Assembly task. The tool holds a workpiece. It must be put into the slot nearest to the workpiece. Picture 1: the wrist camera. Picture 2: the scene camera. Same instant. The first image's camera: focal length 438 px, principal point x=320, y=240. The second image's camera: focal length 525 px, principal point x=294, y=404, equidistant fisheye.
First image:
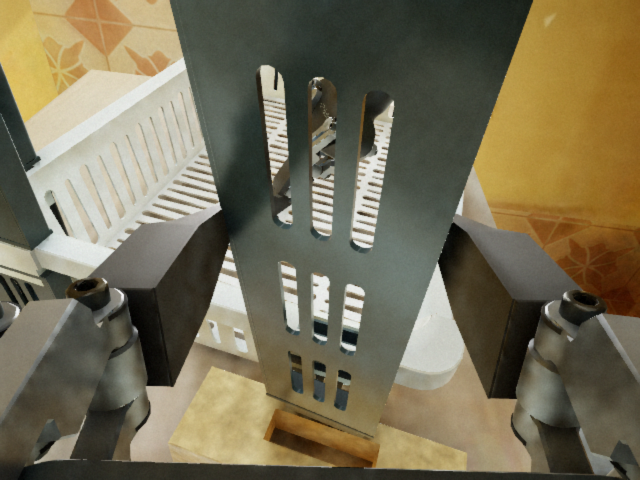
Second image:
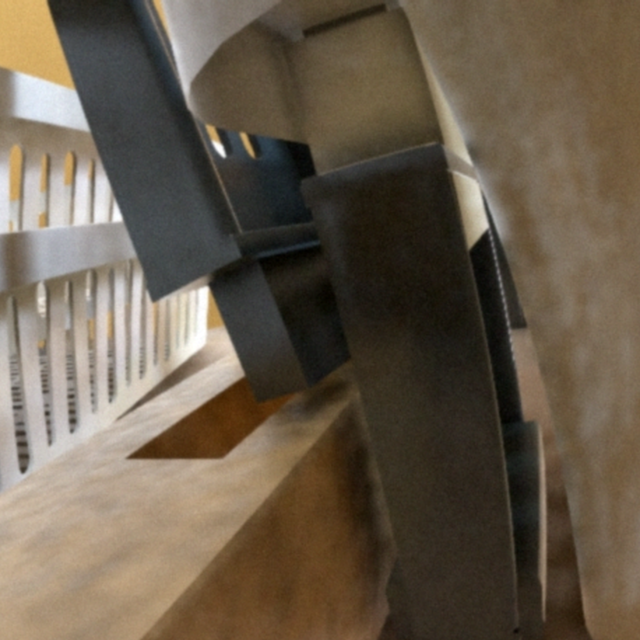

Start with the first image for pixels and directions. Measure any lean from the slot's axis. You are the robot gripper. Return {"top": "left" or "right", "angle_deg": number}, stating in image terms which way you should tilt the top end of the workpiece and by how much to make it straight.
{"top": "right", "angle_deg": 3}
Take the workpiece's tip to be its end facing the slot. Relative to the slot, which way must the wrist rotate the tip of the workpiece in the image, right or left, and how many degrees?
Left, 3 degrees
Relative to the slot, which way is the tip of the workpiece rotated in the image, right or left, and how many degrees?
Right, 3 degrees
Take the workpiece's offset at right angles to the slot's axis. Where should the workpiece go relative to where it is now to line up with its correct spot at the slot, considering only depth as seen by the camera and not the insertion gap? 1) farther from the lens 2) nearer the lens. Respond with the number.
2
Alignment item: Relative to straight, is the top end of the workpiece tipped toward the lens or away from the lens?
The top end is tipped 11° toward the lens.
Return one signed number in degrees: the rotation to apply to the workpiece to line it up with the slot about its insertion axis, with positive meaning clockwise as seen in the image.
-4
